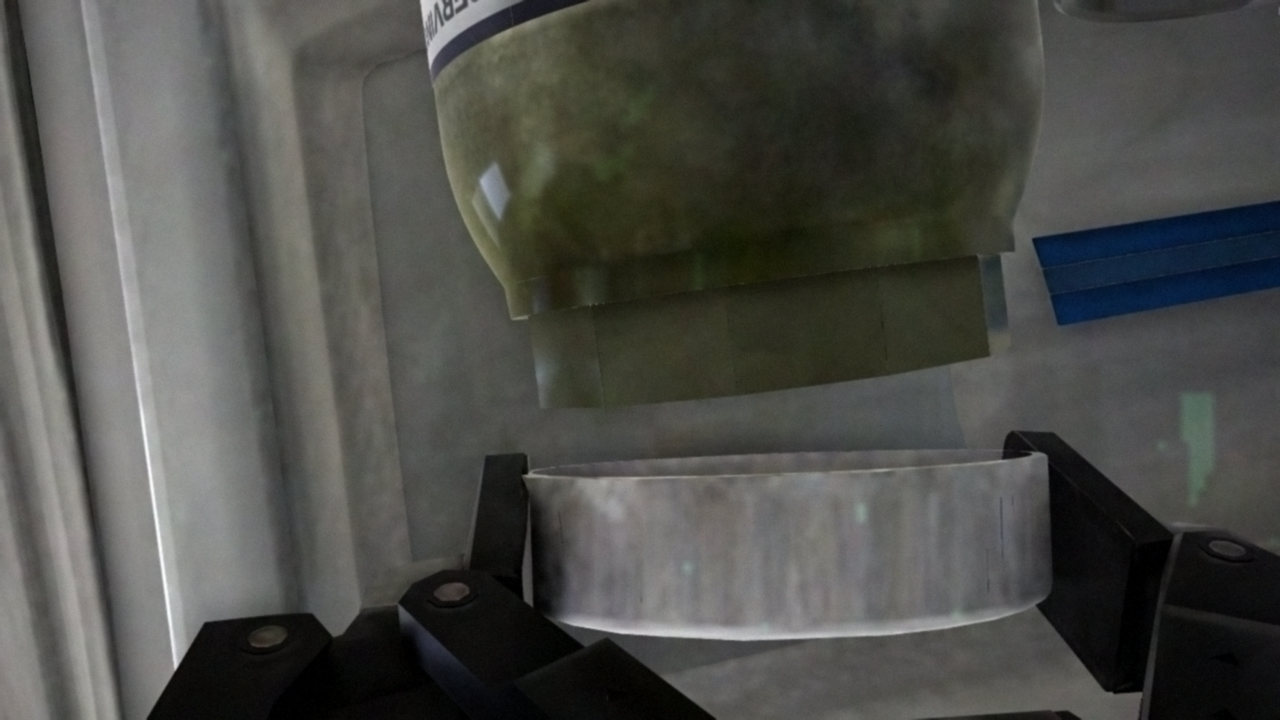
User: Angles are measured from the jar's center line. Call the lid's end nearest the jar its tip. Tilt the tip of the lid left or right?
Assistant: Left

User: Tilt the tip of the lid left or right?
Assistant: Left

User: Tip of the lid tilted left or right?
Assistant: Right

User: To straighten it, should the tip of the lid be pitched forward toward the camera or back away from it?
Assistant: The tip should be pitched forward toward the camera.

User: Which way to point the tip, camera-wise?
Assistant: Toward the camera.
